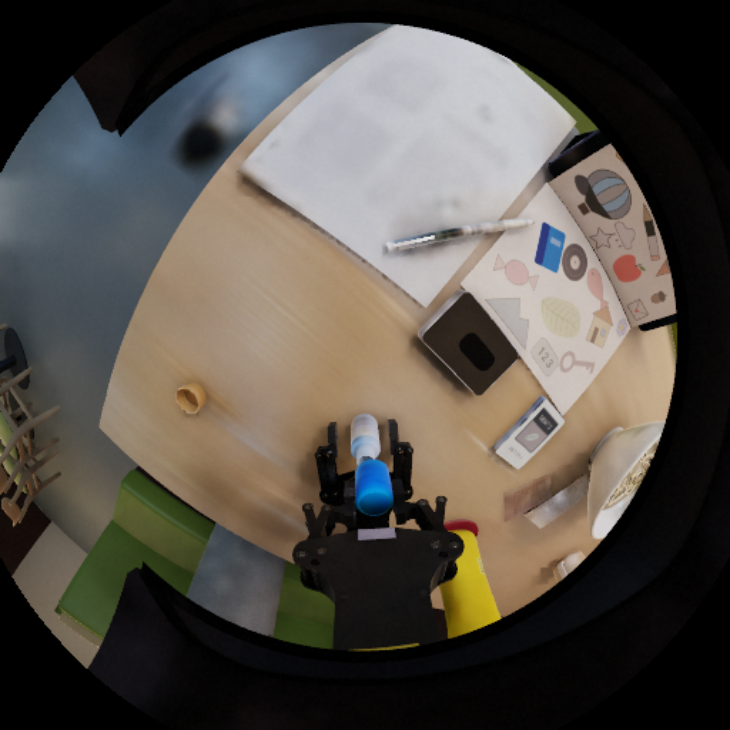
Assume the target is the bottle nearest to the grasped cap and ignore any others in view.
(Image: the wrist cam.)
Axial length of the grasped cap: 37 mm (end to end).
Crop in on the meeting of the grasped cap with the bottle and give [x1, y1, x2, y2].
[300, 400, 450, 550]
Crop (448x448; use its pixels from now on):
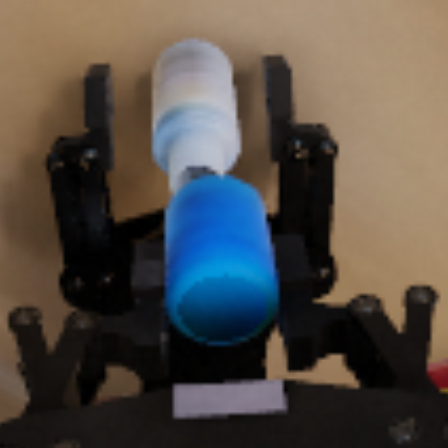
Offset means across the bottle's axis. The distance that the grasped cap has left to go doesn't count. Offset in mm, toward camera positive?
4.4 mm
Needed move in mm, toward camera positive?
-4.4 mm
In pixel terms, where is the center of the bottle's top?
[197, 184]
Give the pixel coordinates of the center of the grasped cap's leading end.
[215, 217]
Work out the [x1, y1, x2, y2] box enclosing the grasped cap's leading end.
[165, 175, 265, 256]
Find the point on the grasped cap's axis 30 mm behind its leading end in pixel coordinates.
[221, 288]
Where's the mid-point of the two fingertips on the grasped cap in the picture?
[219, 270]
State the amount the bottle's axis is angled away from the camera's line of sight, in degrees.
40 deg
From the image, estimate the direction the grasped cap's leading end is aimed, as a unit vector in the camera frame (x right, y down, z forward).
[-0.02, -0.21, 0.98]
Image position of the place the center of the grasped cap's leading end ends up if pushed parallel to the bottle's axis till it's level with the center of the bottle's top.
[212, 171]
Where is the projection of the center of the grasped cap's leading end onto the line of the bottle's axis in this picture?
[199, 230]
